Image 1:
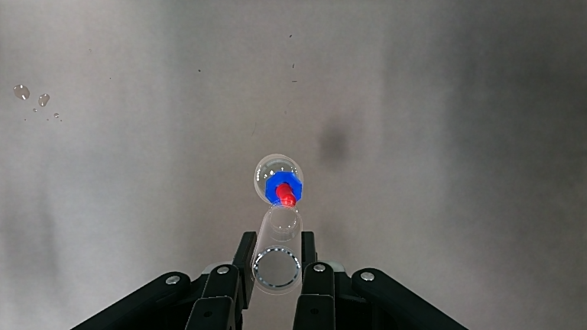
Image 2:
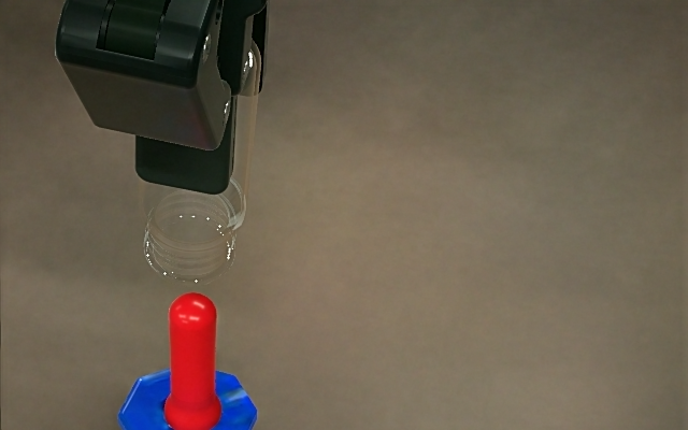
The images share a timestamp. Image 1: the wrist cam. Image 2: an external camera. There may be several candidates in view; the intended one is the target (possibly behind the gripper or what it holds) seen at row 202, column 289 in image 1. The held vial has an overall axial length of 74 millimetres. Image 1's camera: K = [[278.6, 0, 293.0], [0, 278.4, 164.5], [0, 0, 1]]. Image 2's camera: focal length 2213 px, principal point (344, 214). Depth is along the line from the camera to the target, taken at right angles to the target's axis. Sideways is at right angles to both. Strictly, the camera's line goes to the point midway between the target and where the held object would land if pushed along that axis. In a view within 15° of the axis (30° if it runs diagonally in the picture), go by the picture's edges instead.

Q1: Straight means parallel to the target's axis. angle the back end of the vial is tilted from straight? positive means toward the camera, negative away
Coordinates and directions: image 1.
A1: -1.7°

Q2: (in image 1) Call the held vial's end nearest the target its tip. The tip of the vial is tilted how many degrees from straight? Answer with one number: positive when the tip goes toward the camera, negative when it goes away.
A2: +1.7°

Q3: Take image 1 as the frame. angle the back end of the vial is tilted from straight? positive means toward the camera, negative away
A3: -1.7°

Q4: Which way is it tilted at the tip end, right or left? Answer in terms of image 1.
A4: right

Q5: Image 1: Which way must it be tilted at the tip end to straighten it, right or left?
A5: left

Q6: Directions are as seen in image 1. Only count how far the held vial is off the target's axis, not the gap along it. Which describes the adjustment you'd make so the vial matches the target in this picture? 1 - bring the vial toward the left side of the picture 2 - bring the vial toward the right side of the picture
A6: 2

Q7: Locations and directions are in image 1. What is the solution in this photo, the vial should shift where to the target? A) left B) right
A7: B

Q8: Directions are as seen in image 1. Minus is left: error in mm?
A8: -7.3 mm
